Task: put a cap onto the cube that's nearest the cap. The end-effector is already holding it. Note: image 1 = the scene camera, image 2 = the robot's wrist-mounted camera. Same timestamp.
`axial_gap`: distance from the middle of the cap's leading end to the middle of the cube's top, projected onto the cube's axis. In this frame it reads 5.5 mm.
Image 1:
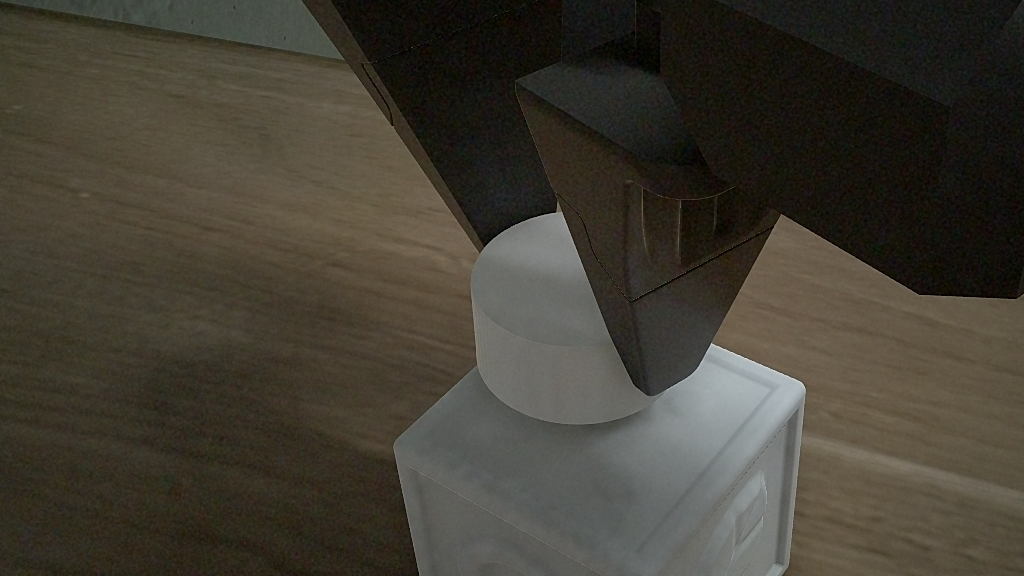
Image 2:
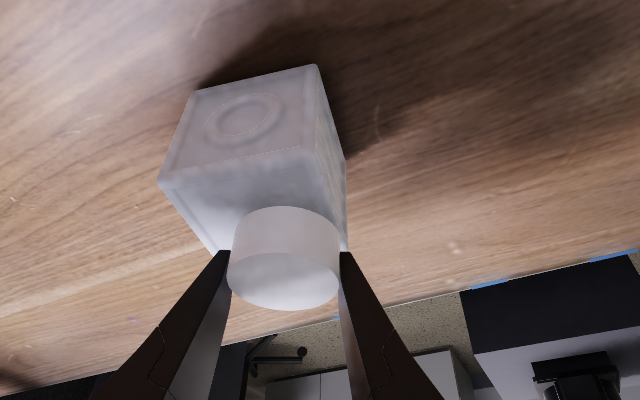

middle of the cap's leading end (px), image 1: [579, 350]
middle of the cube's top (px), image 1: [600, 412]
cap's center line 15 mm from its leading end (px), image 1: [577, 286]
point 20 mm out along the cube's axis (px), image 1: [596, 327]
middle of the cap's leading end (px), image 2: [287, 239]
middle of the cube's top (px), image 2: [259, 220]
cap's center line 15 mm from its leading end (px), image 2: [283, 277]
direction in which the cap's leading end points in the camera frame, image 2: [0.04, -0.75, 0.66]
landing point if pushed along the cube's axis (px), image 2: [288, 227]
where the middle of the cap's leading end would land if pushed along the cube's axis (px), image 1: [580, 372]

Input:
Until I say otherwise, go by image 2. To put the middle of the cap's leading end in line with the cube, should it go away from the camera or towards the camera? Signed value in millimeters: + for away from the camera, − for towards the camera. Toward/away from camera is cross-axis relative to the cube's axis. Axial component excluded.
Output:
-2.2

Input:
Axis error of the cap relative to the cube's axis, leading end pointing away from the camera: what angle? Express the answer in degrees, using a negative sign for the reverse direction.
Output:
-1

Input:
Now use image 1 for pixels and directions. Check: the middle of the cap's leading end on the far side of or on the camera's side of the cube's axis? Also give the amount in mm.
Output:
far side, 10.2 mm
